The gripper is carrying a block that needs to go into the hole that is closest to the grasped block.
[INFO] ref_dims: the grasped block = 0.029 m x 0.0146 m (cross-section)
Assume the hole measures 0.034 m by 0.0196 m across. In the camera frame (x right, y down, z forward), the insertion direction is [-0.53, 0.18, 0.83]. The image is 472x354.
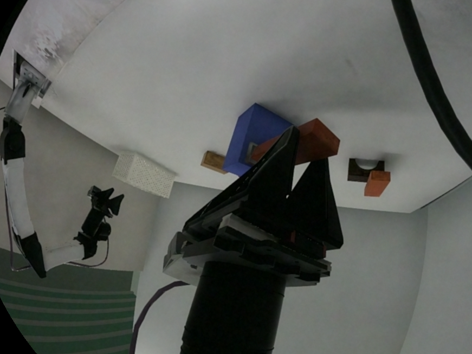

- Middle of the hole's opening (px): [263, 158]
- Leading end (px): [263, 159]
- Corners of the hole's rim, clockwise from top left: [252, 144], [277, 156], [274, 172], [248, 161]
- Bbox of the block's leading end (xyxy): [250, 146, 276, 172]
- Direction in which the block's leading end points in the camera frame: [-0.54, 0.17, 0.83]
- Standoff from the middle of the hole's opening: 4.9 mm
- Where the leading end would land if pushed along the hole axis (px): [261, 160]

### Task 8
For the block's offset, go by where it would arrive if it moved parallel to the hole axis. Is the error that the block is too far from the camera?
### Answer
No

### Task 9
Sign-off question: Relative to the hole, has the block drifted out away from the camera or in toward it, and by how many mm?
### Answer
In toward the camera, 3.8 mm

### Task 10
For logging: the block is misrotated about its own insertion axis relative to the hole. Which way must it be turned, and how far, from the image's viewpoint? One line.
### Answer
counterclockwise 10 degrees

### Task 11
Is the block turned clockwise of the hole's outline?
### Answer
Yes.
